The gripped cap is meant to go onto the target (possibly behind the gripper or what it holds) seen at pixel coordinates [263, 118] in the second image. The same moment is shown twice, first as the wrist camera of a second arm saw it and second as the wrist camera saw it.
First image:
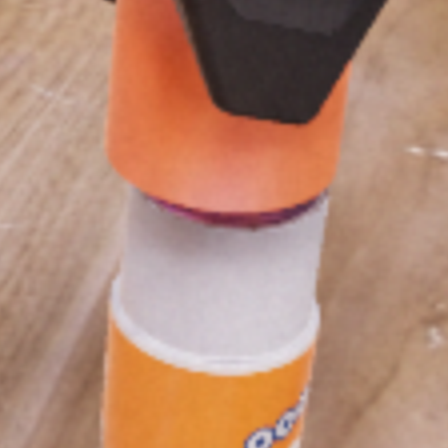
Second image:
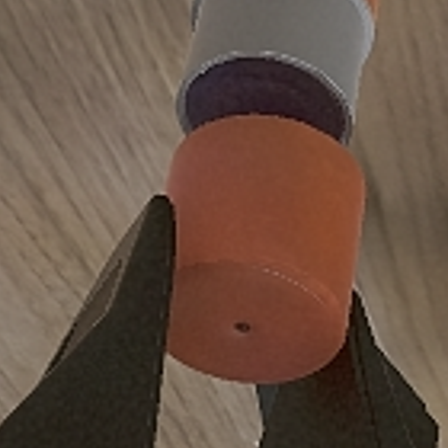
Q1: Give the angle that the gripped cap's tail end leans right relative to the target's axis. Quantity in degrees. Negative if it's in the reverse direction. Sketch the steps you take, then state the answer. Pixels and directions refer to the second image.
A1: Leading end at (267, 183)
20 mm back along its center line: (247, 298)
If it were straight, that would be at (246, 297)
The difference has a component of 1.4 px right
At about 7.8 px/mm, that's 1.4 / 7.8 = 0.2 mm
Its tail end leans asin(0.2 / 20) = 1° that way, so its leading end points left
Final answer: 1
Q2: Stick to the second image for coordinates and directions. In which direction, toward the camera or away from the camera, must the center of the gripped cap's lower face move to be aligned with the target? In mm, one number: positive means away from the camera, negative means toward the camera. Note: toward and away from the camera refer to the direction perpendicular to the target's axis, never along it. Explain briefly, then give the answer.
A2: The second image: leading end at (267, 183), target at (263, 118)
The first image: leading end at (219, 151), target at (228, 176)
Let g be the gap along the axis, d the offset away from the second image's camera, and s the offset to the right in the second image
s ≈ 2.2 mm
In the second image it looks 8.6 mm out along the axis: 0.71 g + 0.7 d = 8.6
In the first image it looks 2.8 mm out along the axis: 0.87 g - 0.41 d - 0.28 s = 2.8
Solving: g = 6.6 mm, d = 5.6 mm
Final answer: -5.6
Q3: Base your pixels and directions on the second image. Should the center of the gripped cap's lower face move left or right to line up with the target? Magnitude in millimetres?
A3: Left, 2.2 mm
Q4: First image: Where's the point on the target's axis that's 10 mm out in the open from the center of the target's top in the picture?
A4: (236, 104)
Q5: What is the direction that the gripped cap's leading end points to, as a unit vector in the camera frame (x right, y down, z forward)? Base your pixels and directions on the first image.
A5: [-0.03, 0.87, 0.49]
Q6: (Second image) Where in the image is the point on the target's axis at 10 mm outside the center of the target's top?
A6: (253, 171)
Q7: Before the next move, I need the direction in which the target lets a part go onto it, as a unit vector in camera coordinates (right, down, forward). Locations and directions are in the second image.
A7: [0.10, -0.72, 0.69]
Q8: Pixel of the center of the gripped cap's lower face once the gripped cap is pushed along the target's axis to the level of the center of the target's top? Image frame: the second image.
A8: (273, 149)
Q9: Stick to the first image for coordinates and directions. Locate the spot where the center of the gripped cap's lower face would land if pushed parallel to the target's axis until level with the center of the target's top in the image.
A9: (214, 199)
